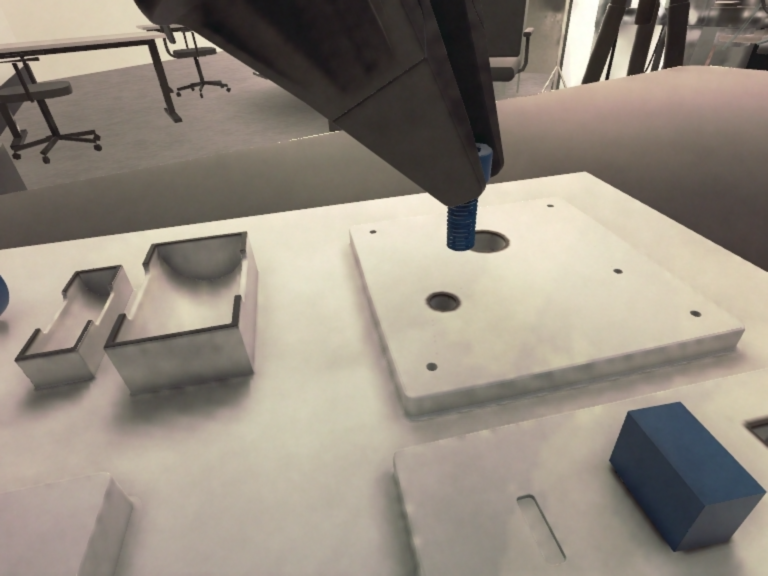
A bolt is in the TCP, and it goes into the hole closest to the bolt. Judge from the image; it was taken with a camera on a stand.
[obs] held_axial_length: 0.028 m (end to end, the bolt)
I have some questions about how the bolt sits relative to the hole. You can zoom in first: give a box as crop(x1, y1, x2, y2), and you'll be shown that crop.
crop(320, 190, 580, 450)
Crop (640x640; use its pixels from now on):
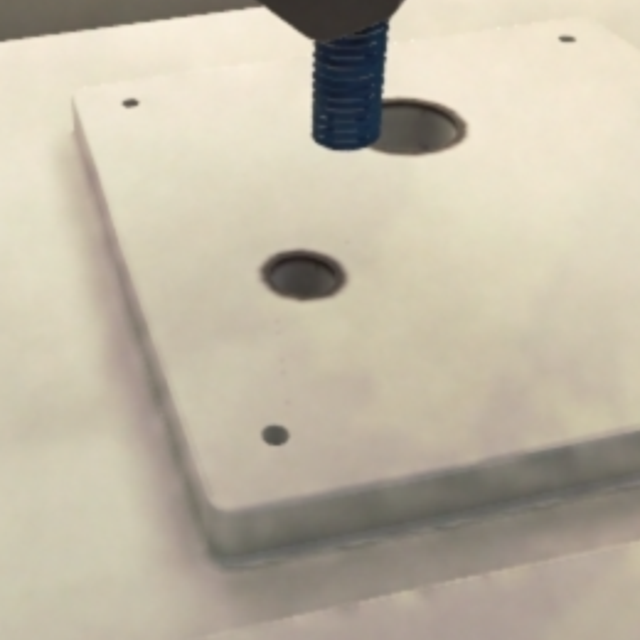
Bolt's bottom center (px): (345, 136)
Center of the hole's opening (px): (302, 274)
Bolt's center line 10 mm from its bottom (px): (351, 59)
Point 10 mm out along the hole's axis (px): (304, 216)
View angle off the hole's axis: 54 degrees
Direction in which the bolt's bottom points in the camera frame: [0.04, 0.82, 0.58]
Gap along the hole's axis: 30.1 mm
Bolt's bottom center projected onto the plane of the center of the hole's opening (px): (334, 334)
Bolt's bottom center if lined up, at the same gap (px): (308, 85)
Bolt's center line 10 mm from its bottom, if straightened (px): (349, 58)
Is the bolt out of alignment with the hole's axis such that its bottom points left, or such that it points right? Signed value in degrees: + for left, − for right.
1
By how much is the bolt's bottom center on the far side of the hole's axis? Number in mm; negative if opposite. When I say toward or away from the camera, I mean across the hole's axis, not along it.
-13.2
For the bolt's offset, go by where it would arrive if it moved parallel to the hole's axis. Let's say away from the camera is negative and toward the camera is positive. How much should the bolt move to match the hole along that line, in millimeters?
-13.2 mm
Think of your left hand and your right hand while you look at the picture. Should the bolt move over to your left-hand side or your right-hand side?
It should move over to the left-hand side.
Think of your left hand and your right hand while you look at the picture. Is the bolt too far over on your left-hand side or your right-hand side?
It's too far over on the right-hand side.
